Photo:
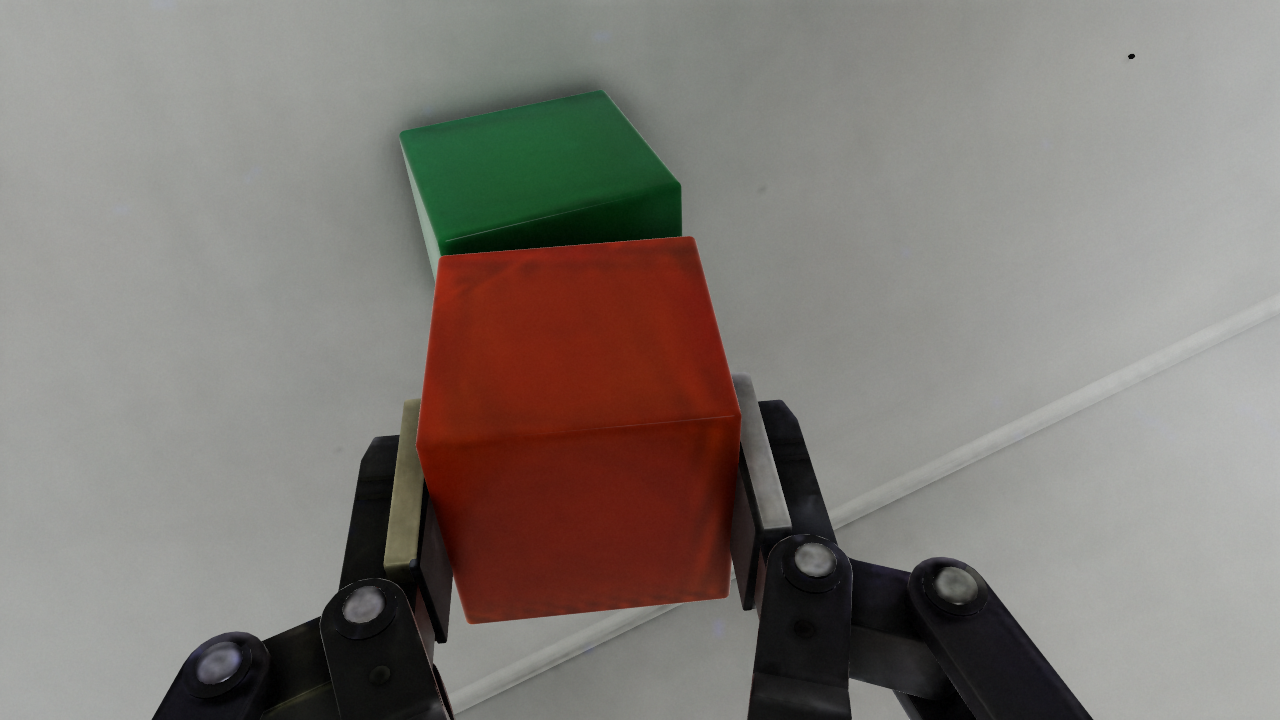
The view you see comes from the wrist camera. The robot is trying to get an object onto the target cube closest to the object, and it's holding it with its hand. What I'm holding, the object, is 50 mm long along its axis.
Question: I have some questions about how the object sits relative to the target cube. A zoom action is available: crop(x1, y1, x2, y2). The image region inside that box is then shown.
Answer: crop(380, 40, 900, 560)
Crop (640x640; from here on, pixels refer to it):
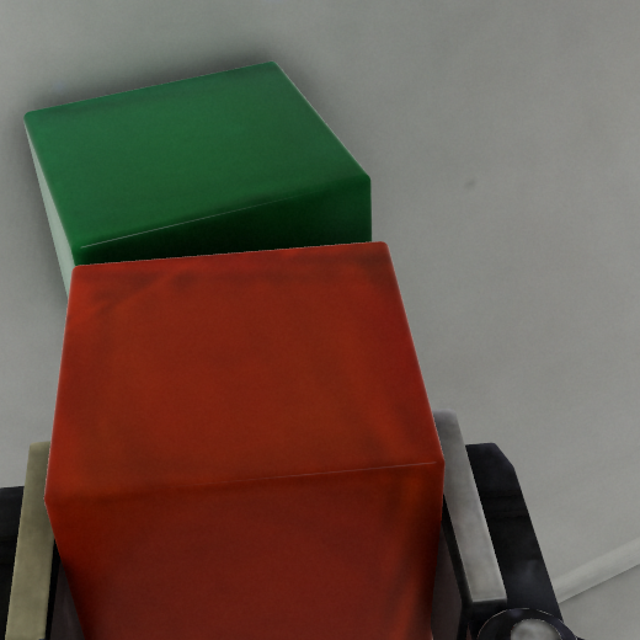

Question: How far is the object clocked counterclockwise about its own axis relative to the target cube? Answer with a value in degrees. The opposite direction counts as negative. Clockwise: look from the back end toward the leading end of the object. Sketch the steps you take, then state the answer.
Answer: Across its leading end, its midline runs from (96, 382) to (386, 357)
Matched to the target cube, that would run from (97, 384) to (386, 355)
So it's rolled about 1° clockwise
Final answer: -1

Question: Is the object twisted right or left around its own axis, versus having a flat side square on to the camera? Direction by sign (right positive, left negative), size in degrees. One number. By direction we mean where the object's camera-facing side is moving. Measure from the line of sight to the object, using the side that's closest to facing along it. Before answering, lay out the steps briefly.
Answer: Across its leading end, its midline runs from (96, 382) to (386, 357)
Square to the camera, that would run from (96, 380) to (386, 360)
So it's rolled about 1° left
Final answer: -1

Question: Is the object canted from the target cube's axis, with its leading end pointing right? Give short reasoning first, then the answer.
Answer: Leading end at (242, 370)
50 mm back along its center line: (259, 606)
If it were straight, that would be at (351, 586)
The difference has a component of 90.7 px left
At about 7.33 px/mm, that's 90.7 / 7.33 = 12.4 mm
Its back end leans asin(12.4 / 50) = 14° that way, so its leading end points right
Final answer: Yes

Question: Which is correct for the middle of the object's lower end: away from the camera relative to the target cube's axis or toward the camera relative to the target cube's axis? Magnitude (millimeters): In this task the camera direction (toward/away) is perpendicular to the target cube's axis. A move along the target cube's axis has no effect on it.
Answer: Away, 1.5 mm
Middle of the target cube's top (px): (242, 331)
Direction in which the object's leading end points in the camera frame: [-0.10, -0.66, 0.75]
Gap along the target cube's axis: 7.4 mm
